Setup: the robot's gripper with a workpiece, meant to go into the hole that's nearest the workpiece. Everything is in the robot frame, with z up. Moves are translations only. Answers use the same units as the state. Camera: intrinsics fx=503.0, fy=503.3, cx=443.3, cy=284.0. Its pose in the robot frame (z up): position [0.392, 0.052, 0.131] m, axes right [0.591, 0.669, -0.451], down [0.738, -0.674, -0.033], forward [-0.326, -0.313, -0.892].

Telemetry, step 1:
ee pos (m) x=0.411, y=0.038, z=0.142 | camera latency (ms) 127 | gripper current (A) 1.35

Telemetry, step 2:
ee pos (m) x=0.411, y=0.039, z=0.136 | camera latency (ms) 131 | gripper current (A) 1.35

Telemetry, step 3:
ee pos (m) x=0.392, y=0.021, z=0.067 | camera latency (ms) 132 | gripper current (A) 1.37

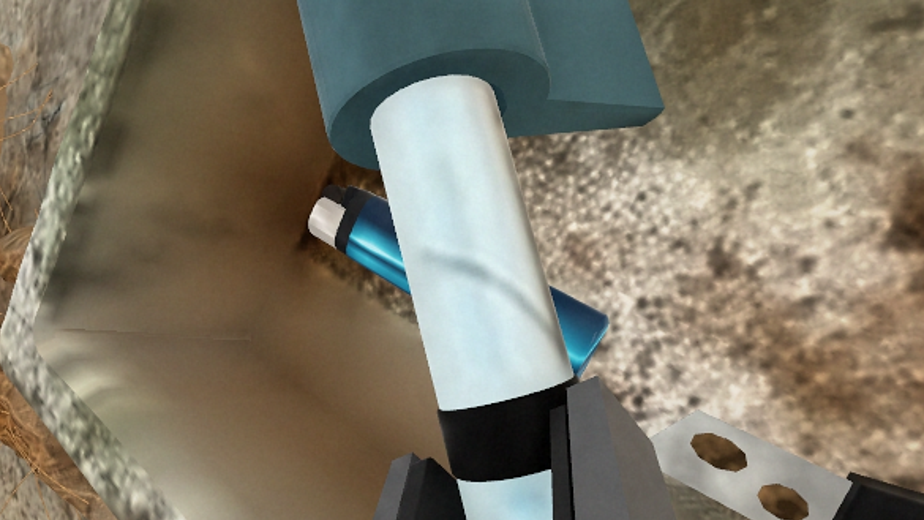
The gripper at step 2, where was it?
x=0.411, y=0.039, z=0.136

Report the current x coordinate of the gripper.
0.392

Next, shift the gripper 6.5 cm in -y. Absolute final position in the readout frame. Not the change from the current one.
x=0.392, y=-0.044, z=0.067
